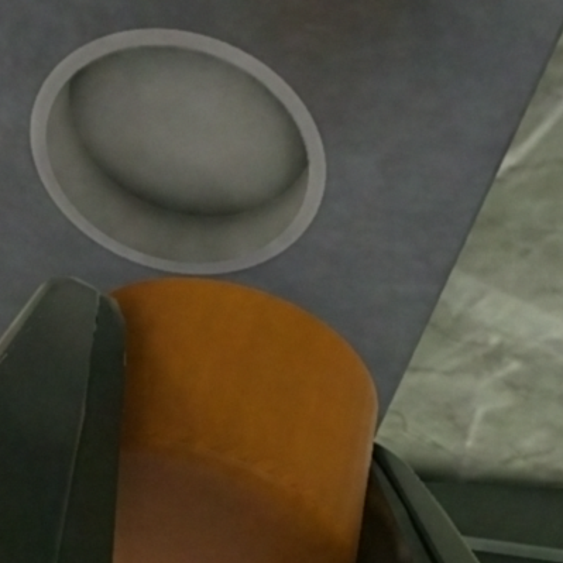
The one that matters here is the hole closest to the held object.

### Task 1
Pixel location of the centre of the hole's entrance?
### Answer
(175, 163)
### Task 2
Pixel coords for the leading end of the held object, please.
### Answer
(218, 389)
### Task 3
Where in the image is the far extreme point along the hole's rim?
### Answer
(152, 256)
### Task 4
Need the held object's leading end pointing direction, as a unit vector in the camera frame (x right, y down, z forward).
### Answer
[0.22, -0.68, 0.69]
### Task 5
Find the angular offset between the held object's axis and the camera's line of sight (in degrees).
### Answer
53.9°
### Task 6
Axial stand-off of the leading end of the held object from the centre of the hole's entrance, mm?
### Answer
32.5 mm
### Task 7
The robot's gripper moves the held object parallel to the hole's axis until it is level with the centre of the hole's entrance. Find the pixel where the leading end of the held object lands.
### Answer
(268, 171)
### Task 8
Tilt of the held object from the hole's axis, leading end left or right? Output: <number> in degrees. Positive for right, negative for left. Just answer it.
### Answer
1.6
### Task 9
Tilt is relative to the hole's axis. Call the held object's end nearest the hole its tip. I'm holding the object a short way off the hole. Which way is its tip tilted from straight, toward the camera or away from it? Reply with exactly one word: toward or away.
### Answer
toward
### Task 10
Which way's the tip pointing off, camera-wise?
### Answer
Toward the camera.
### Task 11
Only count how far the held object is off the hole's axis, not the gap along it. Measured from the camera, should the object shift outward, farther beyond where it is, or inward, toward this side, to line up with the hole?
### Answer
Outward
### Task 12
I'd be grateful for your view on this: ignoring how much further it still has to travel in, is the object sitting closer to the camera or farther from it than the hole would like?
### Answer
closer
